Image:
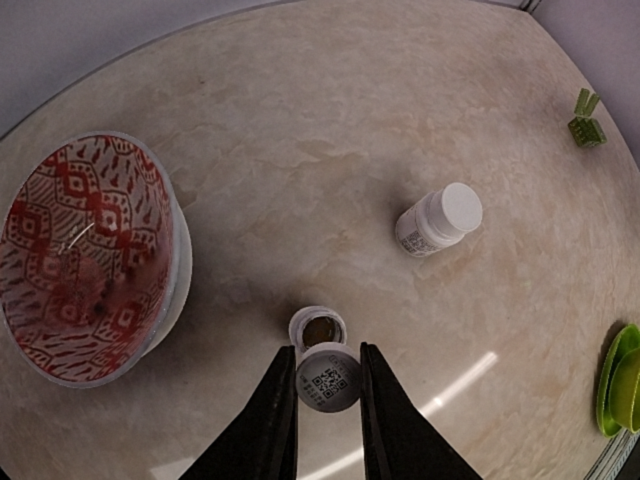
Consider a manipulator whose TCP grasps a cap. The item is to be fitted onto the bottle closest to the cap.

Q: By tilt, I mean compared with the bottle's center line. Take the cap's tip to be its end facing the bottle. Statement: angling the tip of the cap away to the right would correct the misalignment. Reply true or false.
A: false
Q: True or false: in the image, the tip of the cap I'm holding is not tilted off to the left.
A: True
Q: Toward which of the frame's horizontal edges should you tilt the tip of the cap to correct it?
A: Toward the bottom edge
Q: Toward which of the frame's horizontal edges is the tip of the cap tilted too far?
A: Toward the top edge
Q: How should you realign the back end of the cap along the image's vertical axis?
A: Tilt it up
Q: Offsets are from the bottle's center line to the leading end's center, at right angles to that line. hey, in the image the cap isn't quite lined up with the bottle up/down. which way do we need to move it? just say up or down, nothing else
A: up
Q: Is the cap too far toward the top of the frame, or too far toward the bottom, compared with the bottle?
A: Too far toward the bottom
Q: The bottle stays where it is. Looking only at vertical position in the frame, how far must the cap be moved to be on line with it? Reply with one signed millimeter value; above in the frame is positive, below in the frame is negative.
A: +12.8 mm
